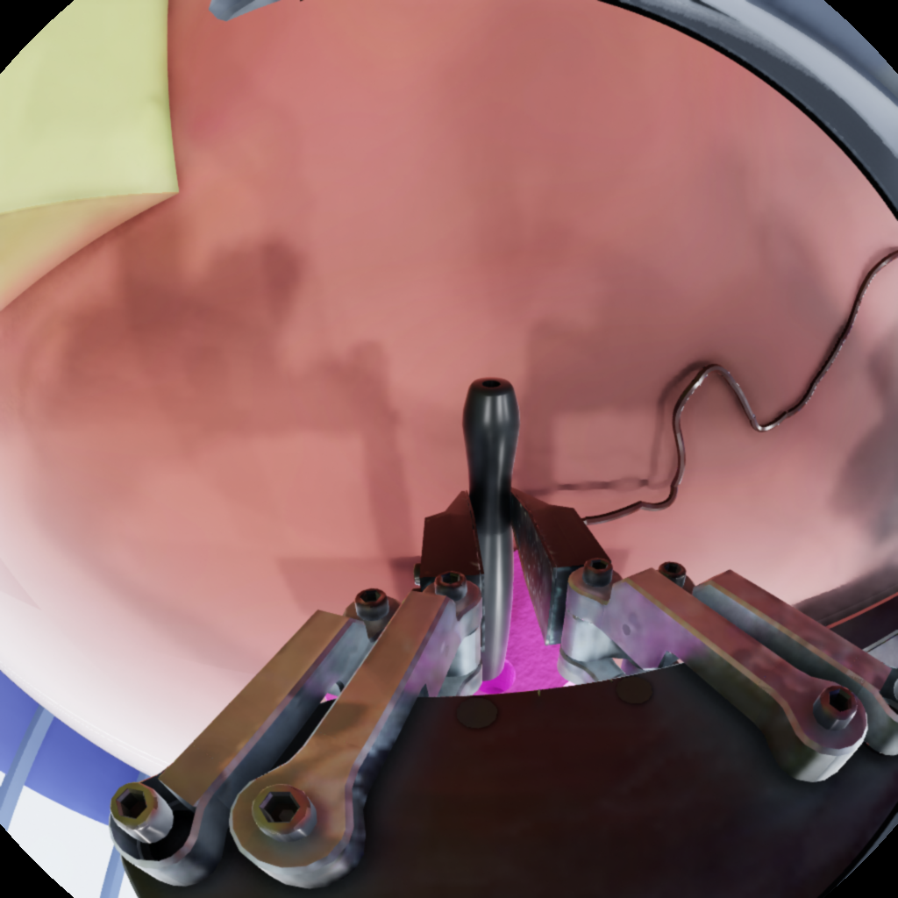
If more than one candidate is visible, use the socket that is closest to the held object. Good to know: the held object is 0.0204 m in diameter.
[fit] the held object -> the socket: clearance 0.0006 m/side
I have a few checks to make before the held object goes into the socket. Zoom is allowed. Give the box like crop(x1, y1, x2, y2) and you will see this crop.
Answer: crop(410, 570, 580, 740)
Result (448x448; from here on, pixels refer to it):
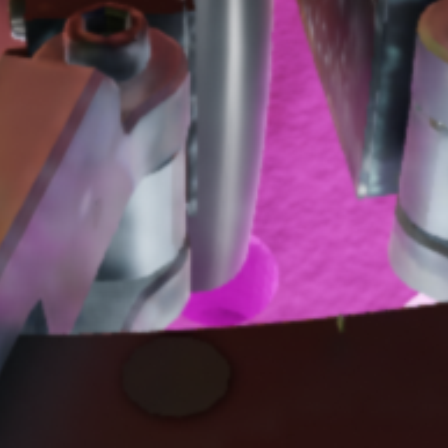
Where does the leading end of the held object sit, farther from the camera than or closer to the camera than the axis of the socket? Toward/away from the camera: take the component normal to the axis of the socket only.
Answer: farther
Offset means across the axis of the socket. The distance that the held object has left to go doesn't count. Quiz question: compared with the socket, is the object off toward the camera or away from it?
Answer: Away from it
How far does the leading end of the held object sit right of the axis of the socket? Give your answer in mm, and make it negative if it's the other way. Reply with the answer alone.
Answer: -5
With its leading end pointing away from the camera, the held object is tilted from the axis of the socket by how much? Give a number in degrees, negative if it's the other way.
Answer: 0
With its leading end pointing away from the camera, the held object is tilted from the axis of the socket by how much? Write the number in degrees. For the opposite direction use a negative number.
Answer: 0
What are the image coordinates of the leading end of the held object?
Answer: (194, 249)
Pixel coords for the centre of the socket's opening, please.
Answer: (220, 275)
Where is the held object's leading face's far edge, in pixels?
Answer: (196, 205)
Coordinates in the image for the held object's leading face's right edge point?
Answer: (247, 250)
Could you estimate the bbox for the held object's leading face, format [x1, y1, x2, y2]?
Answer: [141, 205, 247, 294]
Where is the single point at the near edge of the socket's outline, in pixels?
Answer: (217, 326)
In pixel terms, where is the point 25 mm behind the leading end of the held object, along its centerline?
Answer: (197, 182)
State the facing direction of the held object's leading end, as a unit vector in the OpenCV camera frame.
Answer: [0.05, 0.85, 0.52]
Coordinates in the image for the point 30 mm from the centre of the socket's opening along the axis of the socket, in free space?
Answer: (225, 197)
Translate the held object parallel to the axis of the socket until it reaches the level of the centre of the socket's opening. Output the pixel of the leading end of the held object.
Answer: (194, 257)
